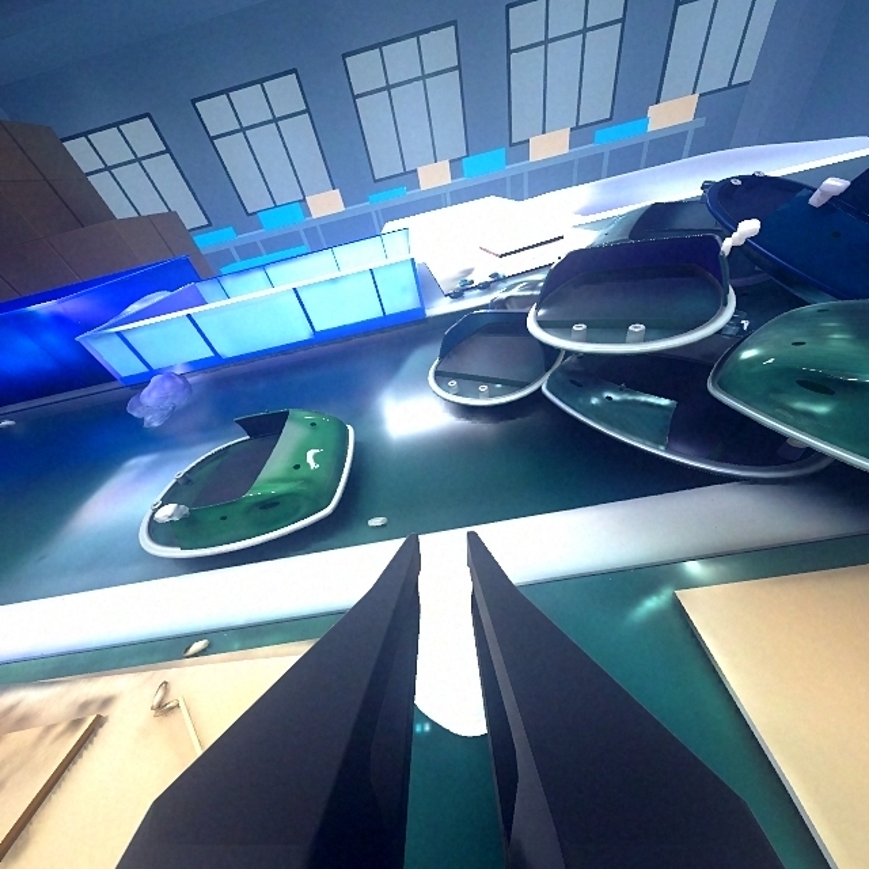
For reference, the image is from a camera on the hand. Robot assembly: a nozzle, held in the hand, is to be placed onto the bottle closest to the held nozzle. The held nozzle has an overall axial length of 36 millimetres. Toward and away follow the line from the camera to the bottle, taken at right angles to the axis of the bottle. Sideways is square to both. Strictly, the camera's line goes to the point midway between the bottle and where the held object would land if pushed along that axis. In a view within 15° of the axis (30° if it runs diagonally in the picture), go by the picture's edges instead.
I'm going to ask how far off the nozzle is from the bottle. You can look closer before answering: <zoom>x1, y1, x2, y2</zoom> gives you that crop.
<zoom>340, 520, 510, 690</zoom>
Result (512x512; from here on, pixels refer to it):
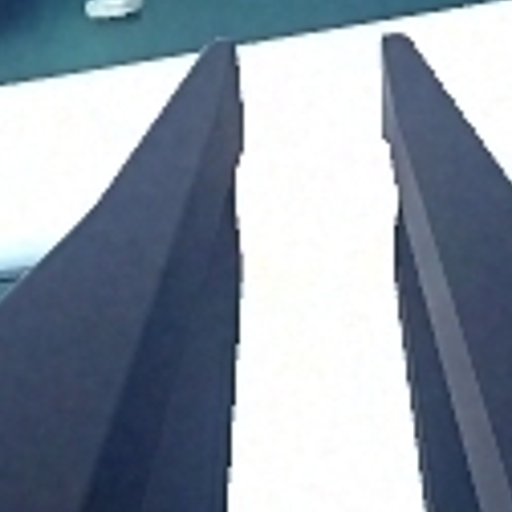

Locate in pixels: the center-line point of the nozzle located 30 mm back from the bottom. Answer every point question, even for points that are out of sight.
[304, 105]

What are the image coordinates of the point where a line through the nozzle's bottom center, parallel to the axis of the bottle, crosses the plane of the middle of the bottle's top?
[326, 279]

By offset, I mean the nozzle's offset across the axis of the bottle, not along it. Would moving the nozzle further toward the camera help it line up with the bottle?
Yes

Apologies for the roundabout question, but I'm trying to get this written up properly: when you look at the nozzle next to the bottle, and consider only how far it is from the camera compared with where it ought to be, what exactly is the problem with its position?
It's too far from the camera

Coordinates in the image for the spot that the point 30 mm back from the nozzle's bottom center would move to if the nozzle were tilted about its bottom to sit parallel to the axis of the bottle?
[264, 141]

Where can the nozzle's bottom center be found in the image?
[320, 265]

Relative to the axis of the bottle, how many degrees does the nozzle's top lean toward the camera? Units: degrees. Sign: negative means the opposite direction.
-2

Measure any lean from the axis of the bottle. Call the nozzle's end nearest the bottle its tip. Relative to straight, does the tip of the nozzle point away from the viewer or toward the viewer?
toward

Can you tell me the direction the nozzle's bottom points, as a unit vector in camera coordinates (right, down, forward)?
[0.07, 0.82, 0.57]

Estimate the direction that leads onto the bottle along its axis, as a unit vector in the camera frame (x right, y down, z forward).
[0.19, 0.74, 0.64]

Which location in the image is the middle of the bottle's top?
[315, 313]

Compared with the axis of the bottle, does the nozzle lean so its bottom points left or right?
left
